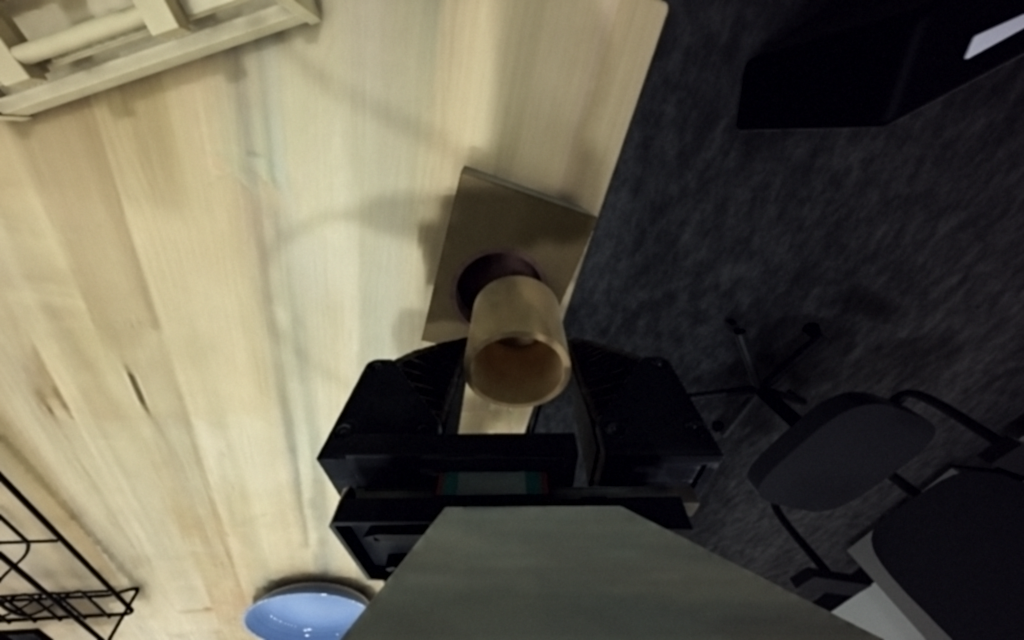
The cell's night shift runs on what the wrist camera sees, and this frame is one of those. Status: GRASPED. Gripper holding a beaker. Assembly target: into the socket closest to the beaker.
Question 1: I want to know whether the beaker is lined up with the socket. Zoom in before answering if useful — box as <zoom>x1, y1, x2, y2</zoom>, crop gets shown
<zoom>420, 190, 630, 400</zoom>
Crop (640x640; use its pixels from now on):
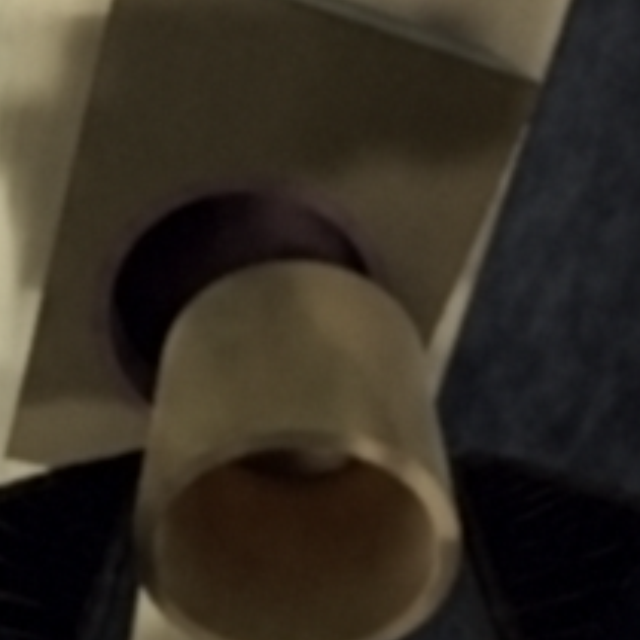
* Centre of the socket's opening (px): (243, 322)
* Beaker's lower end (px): (293, 375)
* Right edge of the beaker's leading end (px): (424, 361)
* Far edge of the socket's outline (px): (263, 435)
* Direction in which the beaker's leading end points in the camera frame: [0.00, -0.59, 0.81]
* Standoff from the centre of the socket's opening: 5 mm
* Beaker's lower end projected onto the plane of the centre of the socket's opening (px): (291, 365)
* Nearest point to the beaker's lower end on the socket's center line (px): (244, 331)

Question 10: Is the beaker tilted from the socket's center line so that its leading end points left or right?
Right

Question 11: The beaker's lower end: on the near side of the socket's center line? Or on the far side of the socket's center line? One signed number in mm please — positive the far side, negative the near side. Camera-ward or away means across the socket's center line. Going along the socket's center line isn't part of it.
13

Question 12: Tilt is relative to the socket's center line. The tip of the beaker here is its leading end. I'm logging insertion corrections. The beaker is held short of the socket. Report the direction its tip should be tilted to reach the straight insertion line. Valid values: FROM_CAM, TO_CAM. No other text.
FROM_CAM

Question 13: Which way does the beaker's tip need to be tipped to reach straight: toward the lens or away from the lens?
Away from the lens, by 6°.
